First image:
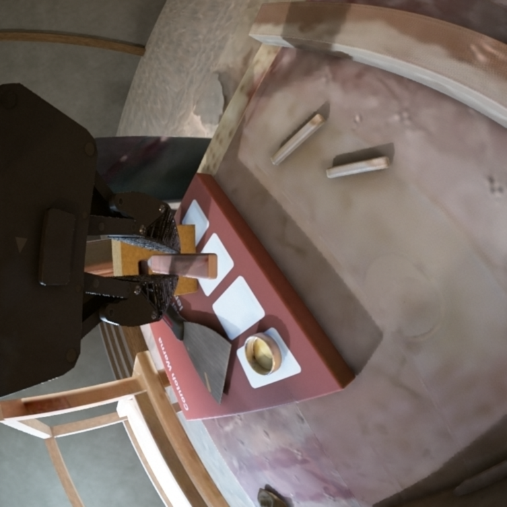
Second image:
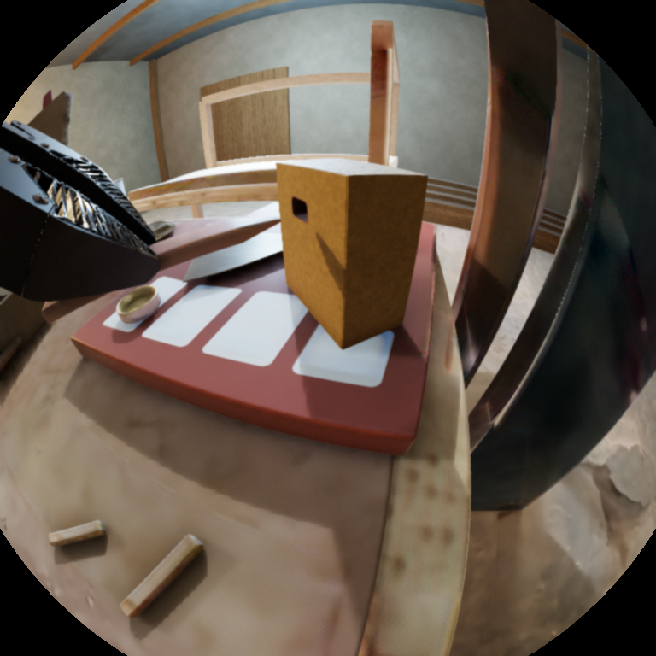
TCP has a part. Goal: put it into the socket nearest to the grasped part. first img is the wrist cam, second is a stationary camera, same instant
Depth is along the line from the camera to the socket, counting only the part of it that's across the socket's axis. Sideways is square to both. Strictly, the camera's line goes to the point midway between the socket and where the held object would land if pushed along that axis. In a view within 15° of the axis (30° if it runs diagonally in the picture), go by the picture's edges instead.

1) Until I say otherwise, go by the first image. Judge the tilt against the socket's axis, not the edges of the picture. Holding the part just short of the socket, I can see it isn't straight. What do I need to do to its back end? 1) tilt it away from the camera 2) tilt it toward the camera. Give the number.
1

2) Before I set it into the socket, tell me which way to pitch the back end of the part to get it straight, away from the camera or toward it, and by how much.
Away from the camera by 2°

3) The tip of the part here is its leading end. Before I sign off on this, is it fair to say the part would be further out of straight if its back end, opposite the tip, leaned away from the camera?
No

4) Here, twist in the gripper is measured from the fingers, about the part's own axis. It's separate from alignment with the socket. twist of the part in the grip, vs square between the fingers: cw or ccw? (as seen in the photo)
ccw

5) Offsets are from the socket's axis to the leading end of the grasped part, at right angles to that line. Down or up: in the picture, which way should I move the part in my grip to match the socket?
down

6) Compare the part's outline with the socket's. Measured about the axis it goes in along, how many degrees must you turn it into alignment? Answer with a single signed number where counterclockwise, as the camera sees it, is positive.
+5 degrees

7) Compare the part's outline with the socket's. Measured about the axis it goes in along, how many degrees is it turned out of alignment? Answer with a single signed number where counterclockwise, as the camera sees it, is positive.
-5 degrees

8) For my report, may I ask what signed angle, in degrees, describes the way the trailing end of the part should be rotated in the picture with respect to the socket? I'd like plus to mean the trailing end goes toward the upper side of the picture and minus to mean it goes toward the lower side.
-4°
